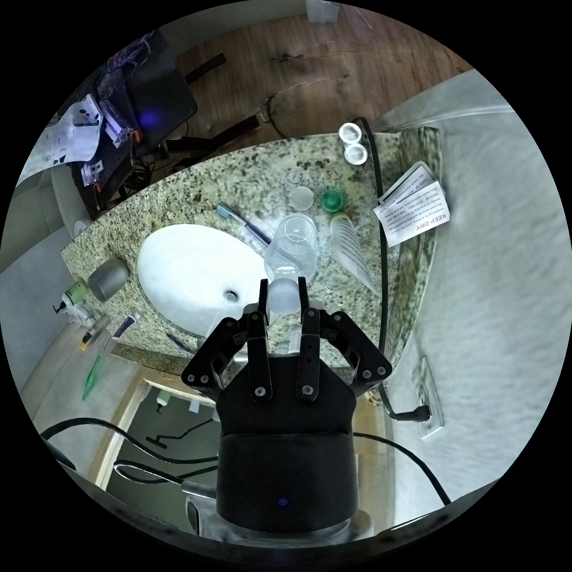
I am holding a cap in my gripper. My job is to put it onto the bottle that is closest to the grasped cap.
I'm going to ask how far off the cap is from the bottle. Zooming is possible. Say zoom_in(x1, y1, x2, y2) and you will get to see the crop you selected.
zoom_in(230, 250, 330, 350)
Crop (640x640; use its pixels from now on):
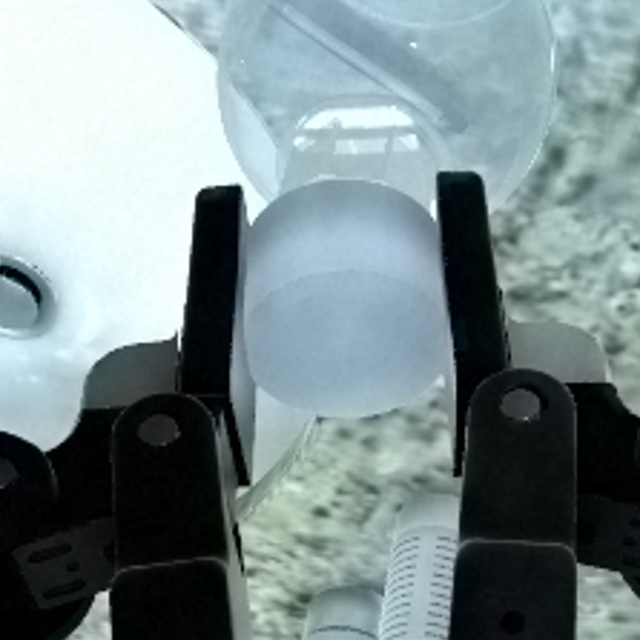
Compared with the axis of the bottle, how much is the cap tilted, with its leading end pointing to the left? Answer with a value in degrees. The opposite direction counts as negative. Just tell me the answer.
+10
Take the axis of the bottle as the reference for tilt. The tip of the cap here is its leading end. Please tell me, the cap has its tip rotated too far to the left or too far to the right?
Too far to the left.
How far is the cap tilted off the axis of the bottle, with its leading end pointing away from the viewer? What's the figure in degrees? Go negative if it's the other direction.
-2
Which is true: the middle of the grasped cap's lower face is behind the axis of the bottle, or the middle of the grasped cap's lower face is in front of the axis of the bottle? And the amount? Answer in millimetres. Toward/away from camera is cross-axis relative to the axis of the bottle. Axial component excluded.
0.0 mm
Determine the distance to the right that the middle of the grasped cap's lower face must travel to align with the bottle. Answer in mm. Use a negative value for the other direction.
0.0
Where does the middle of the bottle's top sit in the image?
(348, 241)
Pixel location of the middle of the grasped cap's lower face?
(343, 258)
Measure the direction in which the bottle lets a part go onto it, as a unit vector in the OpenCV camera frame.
[0.14, -0.58, 0.80]
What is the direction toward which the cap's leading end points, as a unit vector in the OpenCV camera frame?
[-0.03, -0.64, 0.77]
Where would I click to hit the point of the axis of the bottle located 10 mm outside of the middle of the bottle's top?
(337, 283)
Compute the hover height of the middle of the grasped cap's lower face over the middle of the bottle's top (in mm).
4.3 mm
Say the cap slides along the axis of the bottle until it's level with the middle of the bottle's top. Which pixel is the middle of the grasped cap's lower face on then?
(348, 241)
